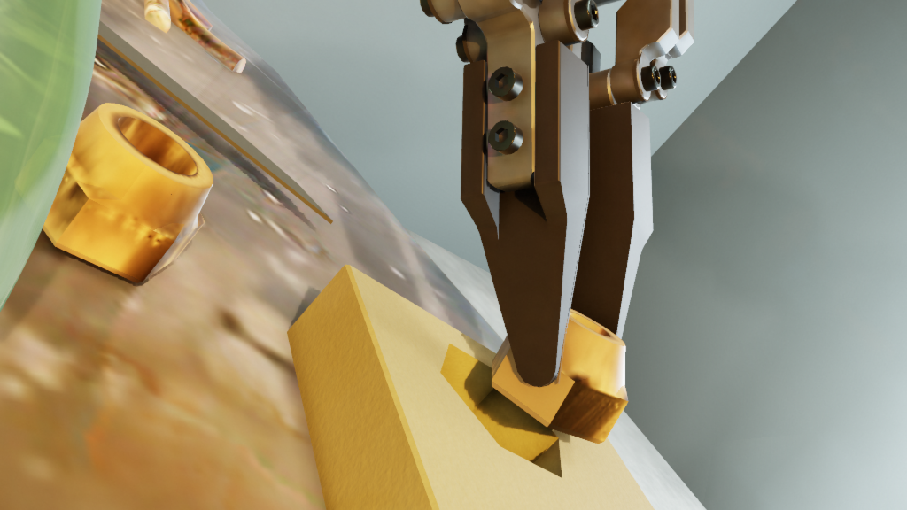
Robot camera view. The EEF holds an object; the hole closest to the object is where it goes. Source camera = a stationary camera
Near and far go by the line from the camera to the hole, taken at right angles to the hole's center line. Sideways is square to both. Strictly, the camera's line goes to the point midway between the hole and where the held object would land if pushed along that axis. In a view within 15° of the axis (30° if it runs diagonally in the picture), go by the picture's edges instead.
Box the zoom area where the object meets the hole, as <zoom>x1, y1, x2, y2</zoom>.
<zoom>340, 180, 670, 510</zoom>
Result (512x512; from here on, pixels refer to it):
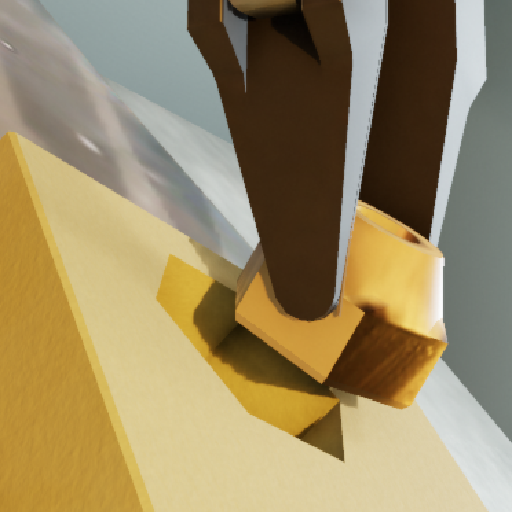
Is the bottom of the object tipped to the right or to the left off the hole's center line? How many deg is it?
Right, 13 degrees
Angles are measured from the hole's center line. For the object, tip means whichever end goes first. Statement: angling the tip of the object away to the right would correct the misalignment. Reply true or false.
false
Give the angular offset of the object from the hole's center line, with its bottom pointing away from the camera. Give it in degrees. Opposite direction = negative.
-1
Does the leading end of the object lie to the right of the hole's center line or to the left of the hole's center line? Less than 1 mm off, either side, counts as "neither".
Right
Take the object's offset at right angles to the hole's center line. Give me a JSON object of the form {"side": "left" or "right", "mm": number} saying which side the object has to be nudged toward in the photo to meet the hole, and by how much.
{"side": "left", "mm": 5}
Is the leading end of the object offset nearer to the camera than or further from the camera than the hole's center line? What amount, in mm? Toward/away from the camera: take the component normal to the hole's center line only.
Further, 9 mm
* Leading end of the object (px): (315, 347)
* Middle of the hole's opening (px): (253, 352)
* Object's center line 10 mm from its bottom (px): (354, 280)
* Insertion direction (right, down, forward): [-0.65, 0.73, 0.21]
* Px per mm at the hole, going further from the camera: 2.5
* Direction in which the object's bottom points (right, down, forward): [-0.47, 0.87, 0.15]
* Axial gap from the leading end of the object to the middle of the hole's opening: 3 mm
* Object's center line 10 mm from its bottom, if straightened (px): (369, 292)
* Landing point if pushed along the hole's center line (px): (297, 366)
